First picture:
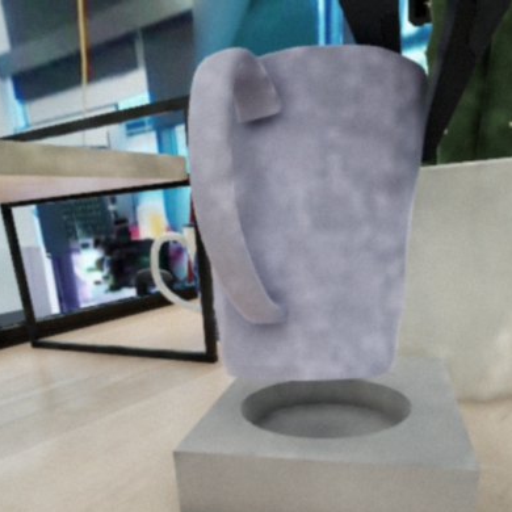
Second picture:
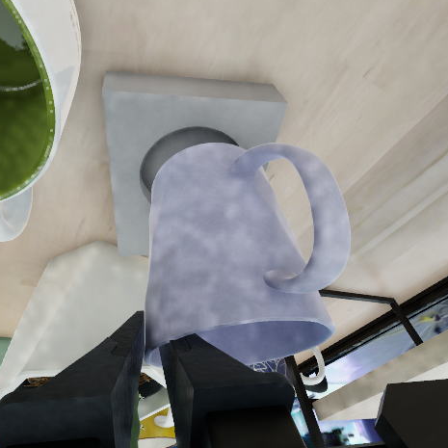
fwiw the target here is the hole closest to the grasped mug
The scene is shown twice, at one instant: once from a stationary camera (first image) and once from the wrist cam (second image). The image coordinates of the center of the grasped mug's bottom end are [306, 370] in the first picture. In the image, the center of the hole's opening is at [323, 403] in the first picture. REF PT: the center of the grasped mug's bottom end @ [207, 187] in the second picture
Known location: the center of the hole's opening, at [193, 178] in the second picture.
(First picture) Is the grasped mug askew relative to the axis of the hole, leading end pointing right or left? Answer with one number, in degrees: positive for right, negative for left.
-1

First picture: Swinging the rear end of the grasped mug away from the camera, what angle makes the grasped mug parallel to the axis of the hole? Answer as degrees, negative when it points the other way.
-11

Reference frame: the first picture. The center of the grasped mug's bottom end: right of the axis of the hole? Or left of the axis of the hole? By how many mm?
Left, 6.9 mm

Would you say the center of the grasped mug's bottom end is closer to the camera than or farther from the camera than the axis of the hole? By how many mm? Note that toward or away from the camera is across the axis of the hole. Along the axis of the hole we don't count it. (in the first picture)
Closer, 4.7 mm

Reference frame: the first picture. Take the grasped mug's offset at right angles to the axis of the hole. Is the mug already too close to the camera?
Yes
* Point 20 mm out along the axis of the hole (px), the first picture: [323, 359]
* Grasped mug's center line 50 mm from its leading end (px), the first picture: [306, 243]
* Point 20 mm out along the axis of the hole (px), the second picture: [197, 197]
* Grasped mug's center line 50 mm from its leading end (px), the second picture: [220, 255]
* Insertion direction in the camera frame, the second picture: [-0.12, -0.73, 0.67]
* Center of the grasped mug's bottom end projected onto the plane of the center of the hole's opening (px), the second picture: [203, 171]
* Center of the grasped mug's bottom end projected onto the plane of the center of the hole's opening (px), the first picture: [307, 407]
